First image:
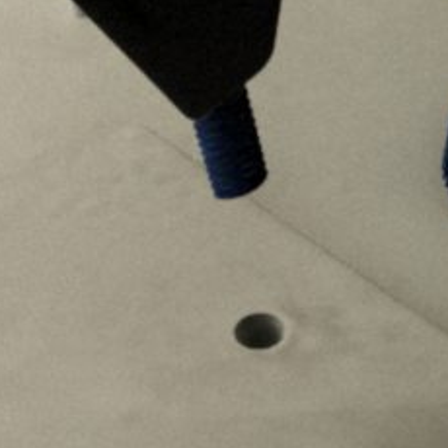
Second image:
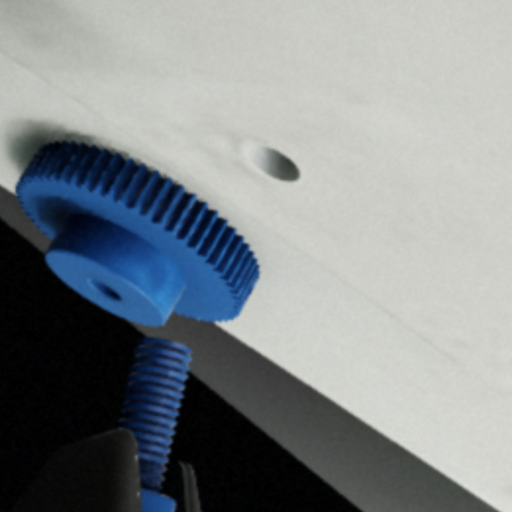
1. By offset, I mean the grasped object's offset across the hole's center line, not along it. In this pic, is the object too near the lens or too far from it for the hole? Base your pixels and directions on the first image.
Too near
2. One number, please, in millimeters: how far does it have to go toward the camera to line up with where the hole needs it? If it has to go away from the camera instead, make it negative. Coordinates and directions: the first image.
-4.2 mm
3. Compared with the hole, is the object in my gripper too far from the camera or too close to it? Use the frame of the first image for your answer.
It's too close to the camera.
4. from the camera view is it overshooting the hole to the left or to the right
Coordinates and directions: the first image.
to the left
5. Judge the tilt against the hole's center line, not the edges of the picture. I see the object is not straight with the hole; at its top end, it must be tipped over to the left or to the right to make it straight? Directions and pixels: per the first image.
It must be tipped to the right.
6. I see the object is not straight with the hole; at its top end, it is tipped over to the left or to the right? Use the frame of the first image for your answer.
It is tipped to the left.
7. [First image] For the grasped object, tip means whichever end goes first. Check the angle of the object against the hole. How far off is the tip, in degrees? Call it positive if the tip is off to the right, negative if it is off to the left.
+12°
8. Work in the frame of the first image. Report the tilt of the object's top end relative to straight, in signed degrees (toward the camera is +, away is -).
-10°
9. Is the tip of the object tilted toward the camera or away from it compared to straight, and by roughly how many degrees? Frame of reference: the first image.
Toward the camera, 10°
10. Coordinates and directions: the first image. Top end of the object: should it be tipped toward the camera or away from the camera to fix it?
toward
